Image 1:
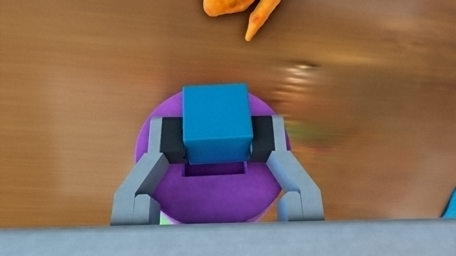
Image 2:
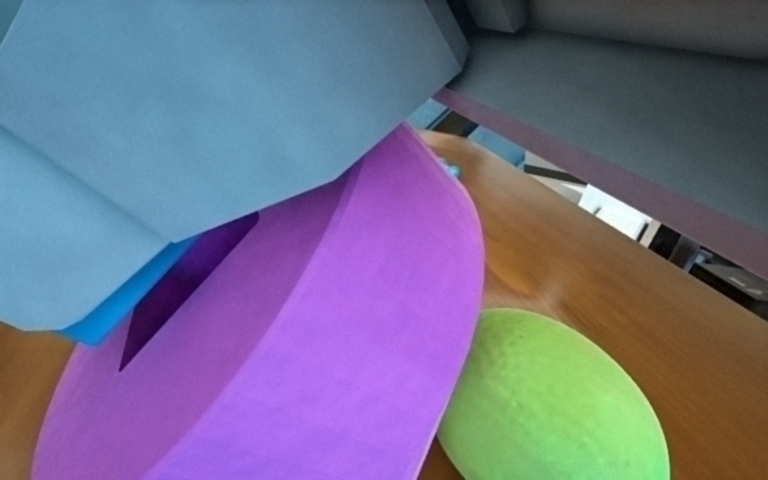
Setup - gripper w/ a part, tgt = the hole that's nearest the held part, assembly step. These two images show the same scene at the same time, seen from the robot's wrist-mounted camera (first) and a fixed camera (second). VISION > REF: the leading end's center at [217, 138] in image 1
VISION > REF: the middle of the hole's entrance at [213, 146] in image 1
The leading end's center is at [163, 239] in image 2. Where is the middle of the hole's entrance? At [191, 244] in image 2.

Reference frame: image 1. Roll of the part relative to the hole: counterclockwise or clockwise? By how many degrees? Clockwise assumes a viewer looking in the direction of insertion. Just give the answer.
1° counterclockwise
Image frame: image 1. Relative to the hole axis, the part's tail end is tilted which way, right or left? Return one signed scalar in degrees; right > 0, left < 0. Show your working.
Leading end at [217, 138]
20 mm back along its center line: [216, 119]
If it were straight, that would be at [217, 118]
The difference has a component of 0.3 px left
At about 2.22 px/mm, that's 0.3 / 2.22 = 0.1 mm
Its tail end leans asin(0.1 / 20) = 0° that way
Answer: 0
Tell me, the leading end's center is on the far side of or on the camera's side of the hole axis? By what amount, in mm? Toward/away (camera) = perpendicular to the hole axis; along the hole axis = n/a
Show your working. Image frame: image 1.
Image 1: leading end at [217, 138], hole at [213, 146]
Image 2: leading end at [163, 239], hole at [191, 244]
Let g be the gap along the axis, d the offset away from image 1's camera, and s the offset to the right in image 1
s ≈ 2.1 mm
In image 1 it looks 4.0 mm out along the axis: 0.43 g + 0.9 d - 0.02 s = 4.0
In image 2 it looks 4.0 mm out along the axis: 0.97 g + 0.11 d + 0.23 s = 4.0
Solving: g = 3.3 mm, d = 2.9 mm
Answer: 2.9 mm to the far side
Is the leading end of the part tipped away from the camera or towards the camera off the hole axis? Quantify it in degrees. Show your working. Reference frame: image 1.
Leading end at [217, 138]
20 mm back along its center line: [216, 119]
If it were straight, that would be at [217, 118]
The difference has a component of 0.8 px towards the camera
At about 1.91 px/mm, that's 0.8 / 1.91 = 0.4 mm
Its tail end leans asin(0.4 / 20) = 1° that way, so its leading end points away from the camera
Answer: 1° away
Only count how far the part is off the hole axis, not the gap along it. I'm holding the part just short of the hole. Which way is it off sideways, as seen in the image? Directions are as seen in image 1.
Right.
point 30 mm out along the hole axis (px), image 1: [212, 117]
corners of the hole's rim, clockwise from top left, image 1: [182, 122], [242, 120], [247, 173], [181, 176]
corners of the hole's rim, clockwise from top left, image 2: [244, 149], [260, 220], [117, 375], [146, 259]
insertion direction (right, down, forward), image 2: [0.64, 0.53, 0.56]
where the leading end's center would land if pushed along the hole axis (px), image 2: [180, 250]
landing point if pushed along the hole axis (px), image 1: [217, 141]
